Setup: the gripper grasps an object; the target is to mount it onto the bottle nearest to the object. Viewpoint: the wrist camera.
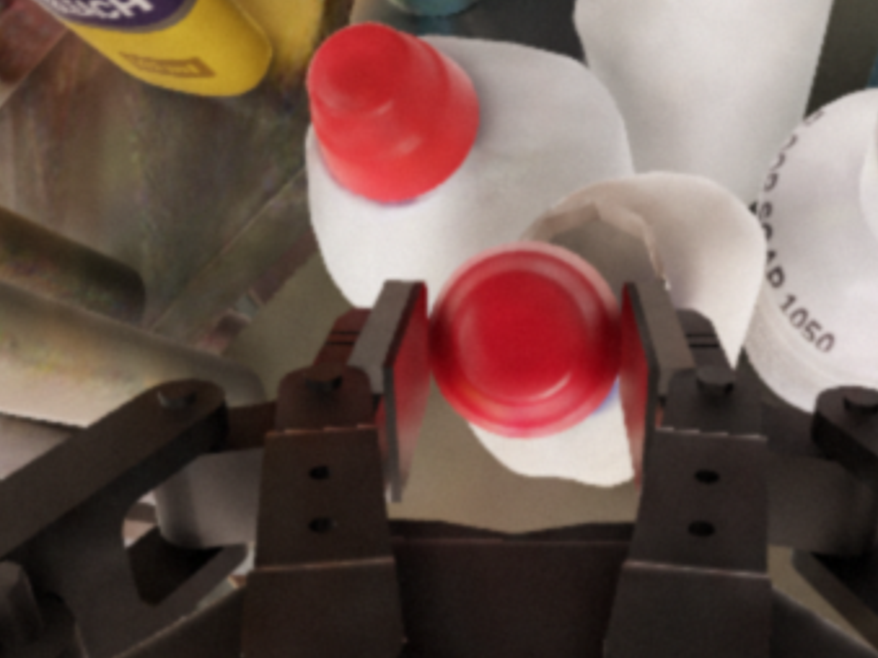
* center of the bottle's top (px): (587, 270)
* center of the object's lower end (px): (525, 340)
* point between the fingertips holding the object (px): (523, 347)
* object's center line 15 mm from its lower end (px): (522, 339)
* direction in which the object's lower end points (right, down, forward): [0.05, 0.09, 1.00]
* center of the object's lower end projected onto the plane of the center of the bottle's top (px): (528, 343)
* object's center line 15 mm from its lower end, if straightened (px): (508, 325)
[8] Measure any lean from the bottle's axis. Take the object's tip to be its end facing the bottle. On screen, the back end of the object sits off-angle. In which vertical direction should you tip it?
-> Up
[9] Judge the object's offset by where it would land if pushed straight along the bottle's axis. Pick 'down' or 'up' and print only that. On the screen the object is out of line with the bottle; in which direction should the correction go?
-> up
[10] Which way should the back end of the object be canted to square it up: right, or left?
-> It should be canted left.
